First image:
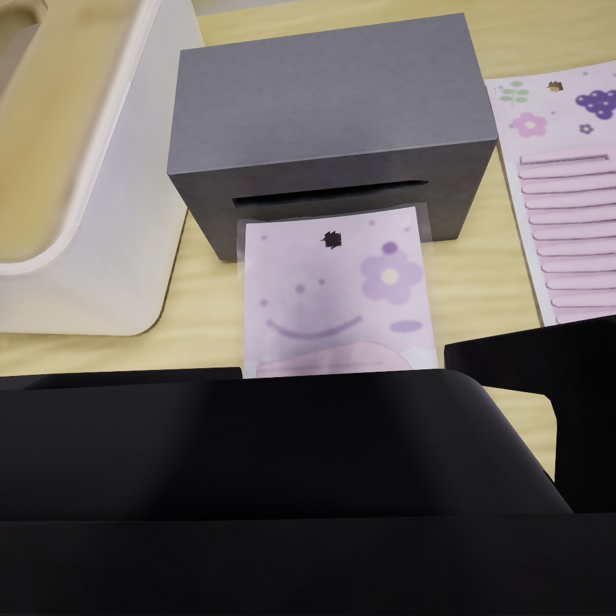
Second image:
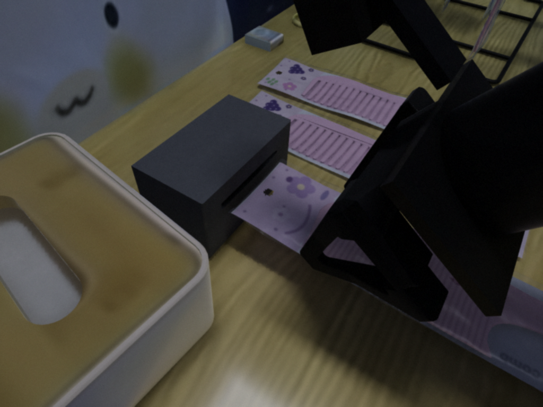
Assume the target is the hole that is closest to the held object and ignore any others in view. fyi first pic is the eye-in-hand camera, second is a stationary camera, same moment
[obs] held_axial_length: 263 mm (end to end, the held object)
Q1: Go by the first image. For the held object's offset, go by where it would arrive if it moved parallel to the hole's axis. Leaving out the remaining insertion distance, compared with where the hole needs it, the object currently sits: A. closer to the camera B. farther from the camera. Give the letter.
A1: B

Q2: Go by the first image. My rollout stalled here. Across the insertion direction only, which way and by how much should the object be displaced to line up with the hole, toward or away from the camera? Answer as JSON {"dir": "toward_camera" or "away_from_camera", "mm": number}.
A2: {"dir": "toward_camera", "mm": 5}
